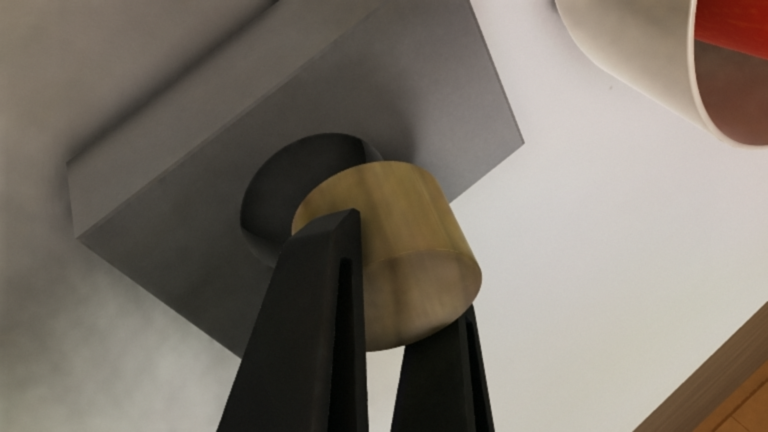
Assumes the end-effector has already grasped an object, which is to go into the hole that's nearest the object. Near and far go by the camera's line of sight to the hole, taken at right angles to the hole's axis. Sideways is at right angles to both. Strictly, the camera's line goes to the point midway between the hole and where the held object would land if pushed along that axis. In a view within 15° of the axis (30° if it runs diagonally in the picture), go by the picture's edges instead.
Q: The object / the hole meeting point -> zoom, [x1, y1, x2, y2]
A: [190, 70, 520, 400]
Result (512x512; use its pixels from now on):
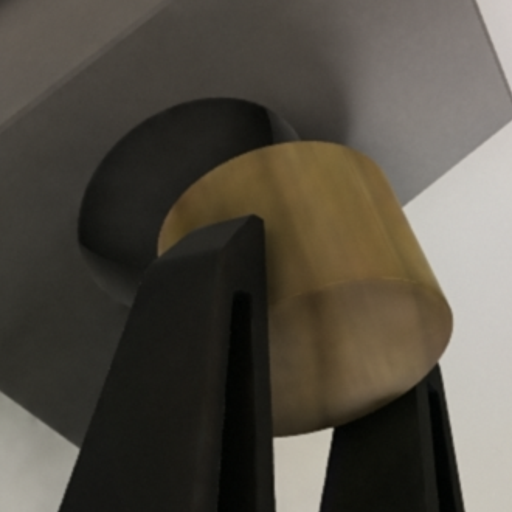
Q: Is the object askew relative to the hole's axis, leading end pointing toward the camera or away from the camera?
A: Toward
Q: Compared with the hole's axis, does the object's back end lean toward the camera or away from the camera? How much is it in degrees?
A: Away, 8°
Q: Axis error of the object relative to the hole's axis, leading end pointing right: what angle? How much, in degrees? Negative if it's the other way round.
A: 15
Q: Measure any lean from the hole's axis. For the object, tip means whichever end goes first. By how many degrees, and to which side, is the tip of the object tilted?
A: 15° to the right
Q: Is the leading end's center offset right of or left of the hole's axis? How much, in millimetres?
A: Right, 6.6 mm
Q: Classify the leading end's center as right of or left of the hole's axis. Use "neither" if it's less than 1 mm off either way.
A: Right
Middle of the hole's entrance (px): (200, 212)
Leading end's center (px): (277, 229)
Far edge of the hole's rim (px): (258, 281)
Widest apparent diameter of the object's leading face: 242 px
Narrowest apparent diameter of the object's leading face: 151 px
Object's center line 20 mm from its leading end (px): (323, 356)
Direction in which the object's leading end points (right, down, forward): [-0.28, -0.73, 0.62]
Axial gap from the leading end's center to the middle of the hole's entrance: 11.9 mm
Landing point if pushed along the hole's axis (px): (240, 185)
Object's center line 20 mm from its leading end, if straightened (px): (353, 319)
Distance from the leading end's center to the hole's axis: 6.6 mm
